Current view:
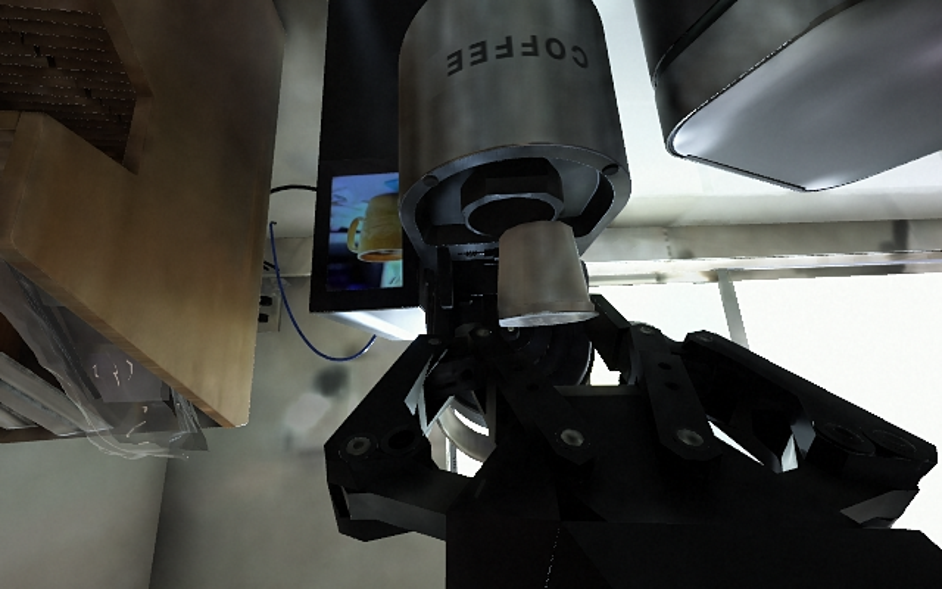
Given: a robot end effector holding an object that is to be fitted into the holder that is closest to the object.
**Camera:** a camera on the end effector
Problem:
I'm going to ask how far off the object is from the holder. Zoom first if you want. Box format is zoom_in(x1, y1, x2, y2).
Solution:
zoom_in(450, 100, 710, 360)
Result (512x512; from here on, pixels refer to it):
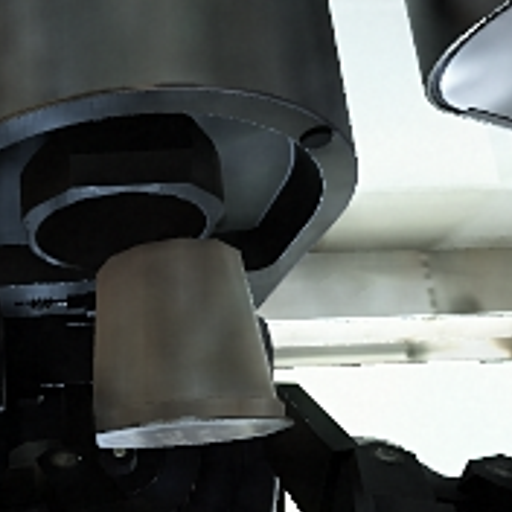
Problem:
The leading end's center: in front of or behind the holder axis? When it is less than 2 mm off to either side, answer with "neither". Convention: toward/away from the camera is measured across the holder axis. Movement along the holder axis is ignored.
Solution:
in front
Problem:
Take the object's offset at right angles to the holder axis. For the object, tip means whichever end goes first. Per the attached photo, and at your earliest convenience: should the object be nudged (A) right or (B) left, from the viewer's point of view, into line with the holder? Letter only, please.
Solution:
B
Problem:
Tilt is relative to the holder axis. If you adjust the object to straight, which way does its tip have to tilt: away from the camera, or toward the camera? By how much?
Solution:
Away from the camera, 2 degrees
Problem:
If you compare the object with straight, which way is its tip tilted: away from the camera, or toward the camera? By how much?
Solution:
Toward the camera, 2 degrees
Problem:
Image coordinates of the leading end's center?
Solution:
[167, 266]
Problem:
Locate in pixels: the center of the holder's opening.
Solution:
[119, 233]
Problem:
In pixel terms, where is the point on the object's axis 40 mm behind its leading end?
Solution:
[184, 418]
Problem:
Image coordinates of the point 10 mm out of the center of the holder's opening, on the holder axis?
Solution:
[122, 267]
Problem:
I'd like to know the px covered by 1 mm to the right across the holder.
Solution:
3.7
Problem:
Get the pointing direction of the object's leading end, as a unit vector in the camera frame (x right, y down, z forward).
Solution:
[-0.06, -0.98, 0.20]
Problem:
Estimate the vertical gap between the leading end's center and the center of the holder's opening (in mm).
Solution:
12.7 mm
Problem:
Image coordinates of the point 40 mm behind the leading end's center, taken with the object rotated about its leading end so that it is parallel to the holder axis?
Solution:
[184, 417]
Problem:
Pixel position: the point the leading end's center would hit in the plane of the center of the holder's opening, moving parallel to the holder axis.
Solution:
[162, 221]
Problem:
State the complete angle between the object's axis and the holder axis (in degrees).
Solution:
2 degrees
